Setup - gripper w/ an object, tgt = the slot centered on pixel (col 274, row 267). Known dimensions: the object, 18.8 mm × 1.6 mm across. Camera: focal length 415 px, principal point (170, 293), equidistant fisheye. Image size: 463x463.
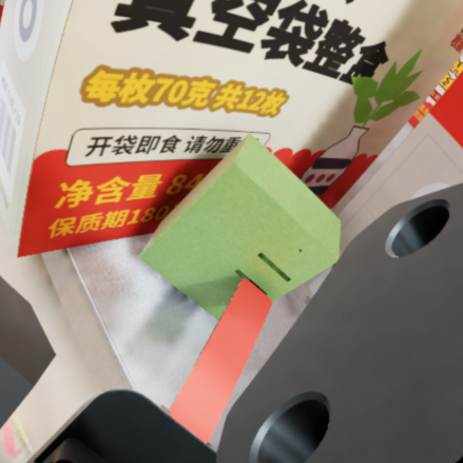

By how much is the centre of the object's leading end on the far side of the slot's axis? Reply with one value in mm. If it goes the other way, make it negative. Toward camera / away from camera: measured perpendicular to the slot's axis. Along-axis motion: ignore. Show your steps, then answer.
Leading end at (257, 289), slot at (274, 267)
Gap along the axis ≈ 3.9 mm
Pushed straight in, it lands at (259, 284)
Its miss has a component of 20.2 px further from the camera
Scale that way ≈ 1.58 px/mm
Offset = 20.2 / 1.58 = 12.8 mm
=> 12.8
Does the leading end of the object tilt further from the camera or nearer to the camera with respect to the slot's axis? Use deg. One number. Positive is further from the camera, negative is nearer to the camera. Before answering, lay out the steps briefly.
Leading end at (257, 289)
50 mm back along its center line: (218, 369)
If it were straight, that would be at (231, 374)
The difference has a component of 0.7 px nearer to the camera
At about 1.4 px/mm, that's 0.7 / 1.4 = 0.5 mm
Its tail end leans asin(0.5 / 50) = 1° that way, so its leading end points further from the camera
=> 1
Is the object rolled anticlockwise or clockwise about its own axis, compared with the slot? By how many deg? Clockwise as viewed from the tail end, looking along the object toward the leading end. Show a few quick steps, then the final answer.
Across its leading end, its midline runs from (243, 277) to (272, 301)
Matched to the slot, that would run from (244, 276) to (270, 302)
So it's rolled about 6° anticlockwise
=> anticlockwise, 6°
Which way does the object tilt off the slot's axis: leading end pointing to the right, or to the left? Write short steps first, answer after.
Leading end at (257, 289)
50 mm back along its center line: (218, 369)
If it were straight, that would be at (231, 374)
The difference has a component of 14.2 px to the left
At about 2.52 px/mm, that's 14.2 / 2.52 = 5.6 mm
Its tail end leans asin(5.6 / 50) = 6° that way, so its leading end points to the right
=> right
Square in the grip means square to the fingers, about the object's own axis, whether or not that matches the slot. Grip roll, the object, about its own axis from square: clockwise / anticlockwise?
anticlockwise
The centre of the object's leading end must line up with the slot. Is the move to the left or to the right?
right
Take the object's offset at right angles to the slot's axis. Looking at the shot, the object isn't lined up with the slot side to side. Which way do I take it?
Right
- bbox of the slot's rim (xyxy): [257, 252, 291, 282]
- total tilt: 6°
